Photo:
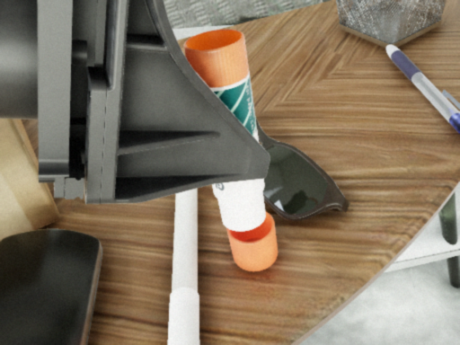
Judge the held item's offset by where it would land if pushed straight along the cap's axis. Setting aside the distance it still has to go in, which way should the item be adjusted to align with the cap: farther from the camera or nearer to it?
Farther
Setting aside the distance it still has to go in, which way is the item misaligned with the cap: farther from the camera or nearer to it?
Nearer
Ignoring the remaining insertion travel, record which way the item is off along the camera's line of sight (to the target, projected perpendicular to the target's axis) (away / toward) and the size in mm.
Toward, 3.1 mm
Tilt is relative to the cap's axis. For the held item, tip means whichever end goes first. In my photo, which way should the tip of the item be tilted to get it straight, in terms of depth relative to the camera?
Away from the camera
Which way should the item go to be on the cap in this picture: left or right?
right
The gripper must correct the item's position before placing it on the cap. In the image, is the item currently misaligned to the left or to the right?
To the left
